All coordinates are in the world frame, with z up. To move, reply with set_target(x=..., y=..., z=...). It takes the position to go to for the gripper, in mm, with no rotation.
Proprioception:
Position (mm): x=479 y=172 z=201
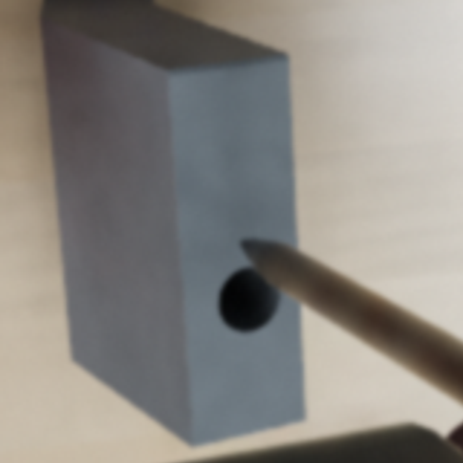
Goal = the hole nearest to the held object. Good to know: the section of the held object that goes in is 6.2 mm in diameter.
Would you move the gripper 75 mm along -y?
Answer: set_target(x=479, y=97, z=201)
